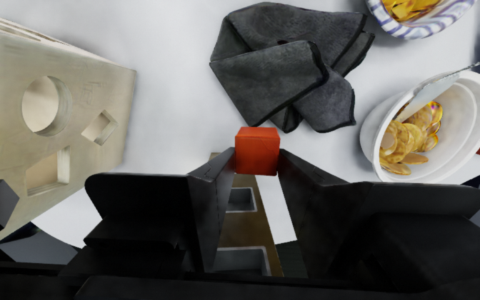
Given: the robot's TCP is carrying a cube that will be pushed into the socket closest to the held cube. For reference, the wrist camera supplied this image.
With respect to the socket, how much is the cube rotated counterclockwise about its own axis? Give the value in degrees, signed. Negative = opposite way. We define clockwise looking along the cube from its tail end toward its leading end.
-11
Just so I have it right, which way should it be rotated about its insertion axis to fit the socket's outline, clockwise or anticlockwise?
Anticlockwise
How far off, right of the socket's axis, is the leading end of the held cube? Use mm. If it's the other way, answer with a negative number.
+17.4
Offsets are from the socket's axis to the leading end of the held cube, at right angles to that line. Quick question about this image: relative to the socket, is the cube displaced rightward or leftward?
It's displaced rightward.
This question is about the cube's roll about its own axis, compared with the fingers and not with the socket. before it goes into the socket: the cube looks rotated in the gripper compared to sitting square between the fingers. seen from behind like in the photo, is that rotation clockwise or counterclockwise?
clockwise
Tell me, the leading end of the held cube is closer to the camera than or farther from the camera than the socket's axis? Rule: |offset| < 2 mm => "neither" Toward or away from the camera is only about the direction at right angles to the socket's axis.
neither
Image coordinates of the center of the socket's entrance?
(234, 198)
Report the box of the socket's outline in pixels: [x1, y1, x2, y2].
[215, 188, 255, 211]
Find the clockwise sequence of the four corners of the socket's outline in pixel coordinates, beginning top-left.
(218, 189), (250, 188), (255, 210), (215, 211)
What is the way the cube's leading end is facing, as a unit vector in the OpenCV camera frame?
[0.00, 0.93, 0.37]
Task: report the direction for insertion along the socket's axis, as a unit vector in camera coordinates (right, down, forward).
[0.00, 0.94, 0.34]
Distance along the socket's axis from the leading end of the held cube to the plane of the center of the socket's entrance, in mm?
32.3 mm
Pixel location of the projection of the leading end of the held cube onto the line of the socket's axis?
(234, 165)
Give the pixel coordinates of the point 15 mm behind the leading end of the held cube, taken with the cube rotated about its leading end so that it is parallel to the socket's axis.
(257, 148)
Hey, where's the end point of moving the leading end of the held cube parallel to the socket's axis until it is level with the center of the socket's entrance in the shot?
(254, 199)
